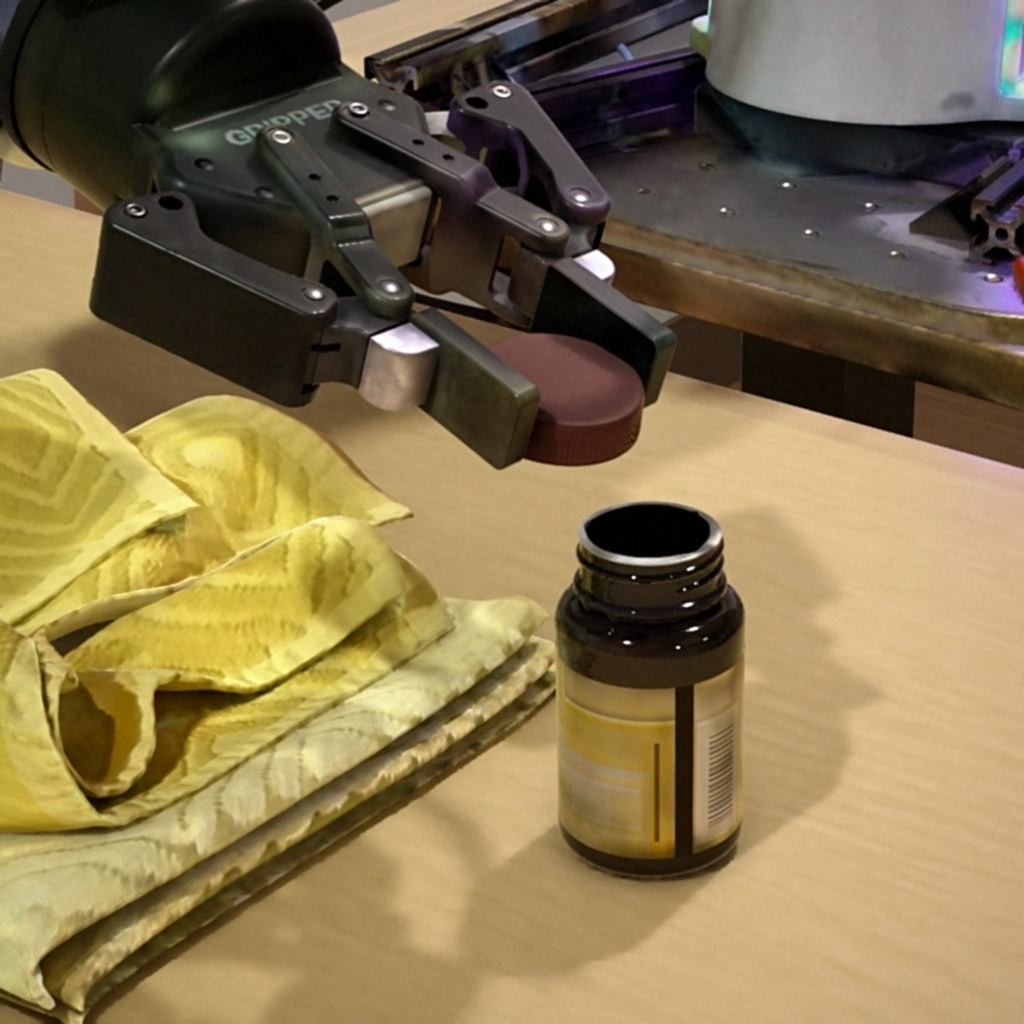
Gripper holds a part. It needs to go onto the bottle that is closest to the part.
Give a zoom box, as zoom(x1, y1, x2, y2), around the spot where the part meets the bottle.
zoom(260, 310, 760, 810)
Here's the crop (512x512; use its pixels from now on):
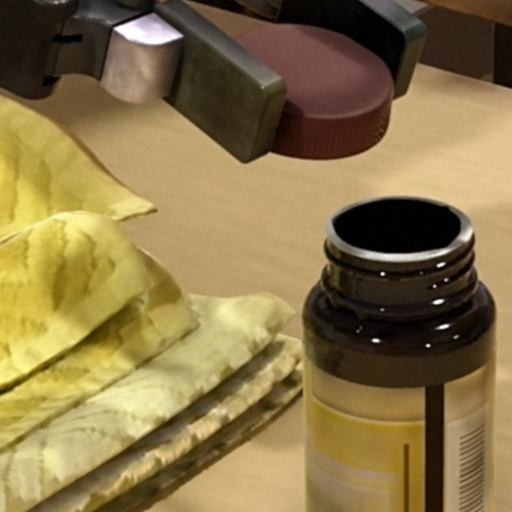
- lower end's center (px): (299, 109)
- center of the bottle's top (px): (399, 226)
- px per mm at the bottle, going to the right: 4.2
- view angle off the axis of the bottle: 64°
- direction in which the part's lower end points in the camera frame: [-0.15, 0.81, 0.56]
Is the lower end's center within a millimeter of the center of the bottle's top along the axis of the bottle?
no
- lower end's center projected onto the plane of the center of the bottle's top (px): (301, 245)
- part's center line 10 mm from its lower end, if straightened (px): (298, 68)
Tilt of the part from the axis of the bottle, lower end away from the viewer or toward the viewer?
away
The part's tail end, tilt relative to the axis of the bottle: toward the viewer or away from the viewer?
toward
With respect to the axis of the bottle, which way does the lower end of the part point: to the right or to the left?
left
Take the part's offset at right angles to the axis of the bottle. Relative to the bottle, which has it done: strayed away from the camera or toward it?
toward
